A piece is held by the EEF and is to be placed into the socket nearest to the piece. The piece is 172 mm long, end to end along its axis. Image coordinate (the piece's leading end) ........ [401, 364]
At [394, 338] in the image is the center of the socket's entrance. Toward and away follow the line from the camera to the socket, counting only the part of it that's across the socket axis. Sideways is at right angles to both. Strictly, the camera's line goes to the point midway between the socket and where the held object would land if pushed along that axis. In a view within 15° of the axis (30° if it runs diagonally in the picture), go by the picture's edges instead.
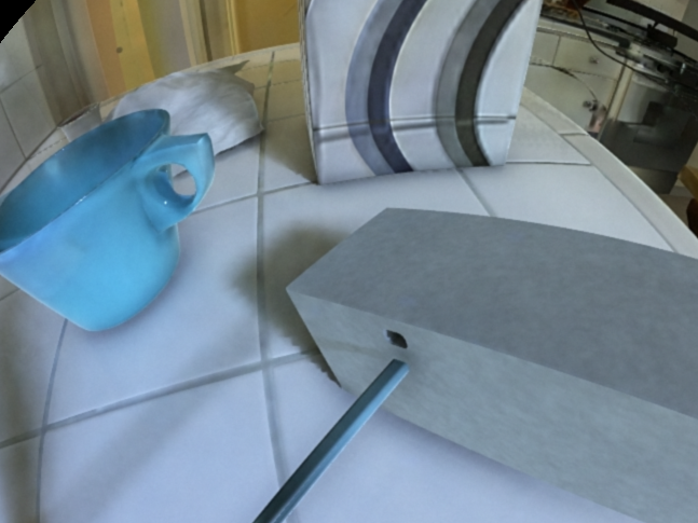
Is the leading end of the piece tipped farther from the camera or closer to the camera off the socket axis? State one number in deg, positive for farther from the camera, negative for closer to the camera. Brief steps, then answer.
If it were straight, the piece would be seen about 65° from end-on
It's seen about 61° from end-on
Its back end leans 65 - 61 = 4° closer to the camera, so its leading end points farther from the camera
Answer: 4
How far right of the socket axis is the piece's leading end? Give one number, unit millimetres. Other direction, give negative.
4.6
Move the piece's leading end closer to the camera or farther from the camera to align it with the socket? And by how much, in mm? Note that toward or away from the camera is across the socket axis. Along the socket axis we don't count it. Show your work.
Leading end at [401, 364], socket at [394, 338]
Gap along the axis ≈ 2.0 mm
Pushed straight in, it lands at [406, 358]
Its miss has a component of 7.3 px farther from the camera
Scale that way ≈ 2.17 px/mm
Offset = 7.3 / 2.17 = 3.4 mm
Answer: closer, 3.4 mm
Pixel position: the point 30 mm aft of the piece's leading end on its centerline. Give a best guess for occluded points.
[308, 473]
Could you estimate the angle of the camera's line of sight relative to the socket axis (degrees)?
62°
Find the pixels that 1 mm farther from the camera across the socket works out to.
2.3
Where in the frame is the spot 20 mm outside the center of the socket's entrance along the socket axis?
[332, 410]
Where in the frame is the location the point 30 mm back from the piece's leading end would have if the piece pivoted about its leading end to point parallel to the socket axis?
[309, 475]
